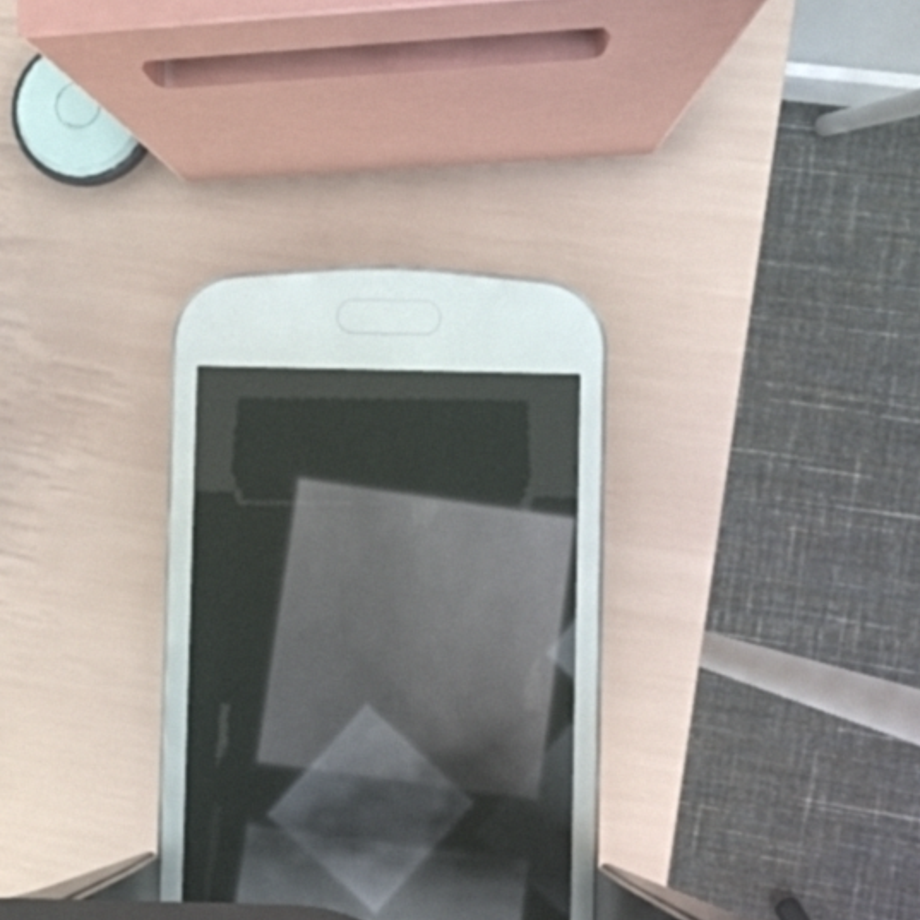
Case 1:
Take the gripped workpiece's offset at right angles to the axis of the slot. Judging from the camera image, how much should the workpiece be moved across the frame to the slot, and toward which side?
1.9 mm toward the left
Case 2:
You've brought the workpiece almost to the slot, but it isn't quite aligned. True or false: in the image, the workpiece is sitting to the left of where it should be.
False
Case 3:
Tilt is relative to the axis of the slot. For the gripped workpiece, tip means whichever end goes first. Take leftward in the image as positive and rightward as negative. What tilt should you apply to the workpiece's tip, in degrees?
3°
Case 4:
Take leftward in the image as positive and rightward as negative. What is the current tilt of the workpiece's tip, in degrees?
-3°
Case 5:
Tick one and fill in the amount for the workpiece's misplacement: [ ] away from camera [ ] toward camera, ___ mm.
Away from camera, 3.7 mm
